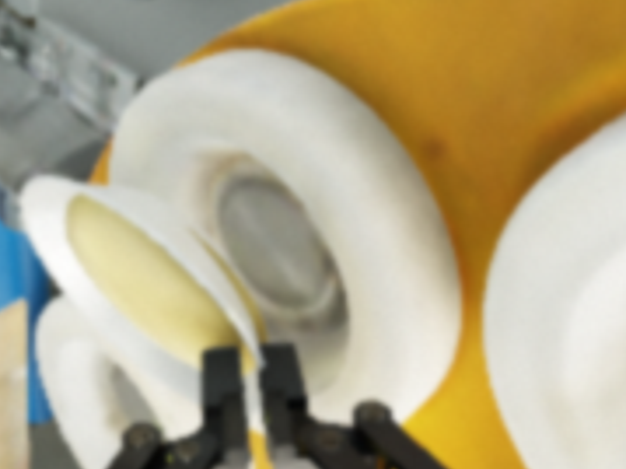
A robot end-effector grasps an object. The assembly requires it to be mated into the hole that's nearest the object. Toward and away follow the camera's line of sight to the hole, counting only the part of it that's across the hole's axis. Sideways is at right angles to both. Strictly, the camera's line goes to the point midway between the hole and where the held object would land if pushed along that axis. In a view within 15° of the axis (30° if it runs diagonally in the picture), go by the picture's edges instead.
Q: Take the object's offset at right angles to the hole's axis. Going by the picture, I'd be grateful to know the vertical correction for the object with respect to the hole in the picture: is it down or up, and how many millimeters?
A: Down, 10 mm

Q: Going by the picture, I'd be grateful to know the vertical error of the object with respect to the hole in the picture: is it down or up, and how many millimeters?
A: Up, 10 mm

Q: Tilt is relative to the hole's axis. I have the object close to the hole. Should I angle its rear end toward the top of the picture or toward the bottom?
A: Top

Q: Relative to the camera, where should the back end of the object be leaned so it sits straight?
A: Toward the camera

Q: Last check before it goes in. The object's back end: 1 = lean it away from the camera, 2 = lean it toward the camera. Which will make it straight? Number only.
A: 2

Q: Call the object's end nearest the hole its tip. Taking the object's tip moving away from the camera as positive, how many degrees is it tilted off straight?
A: -8°
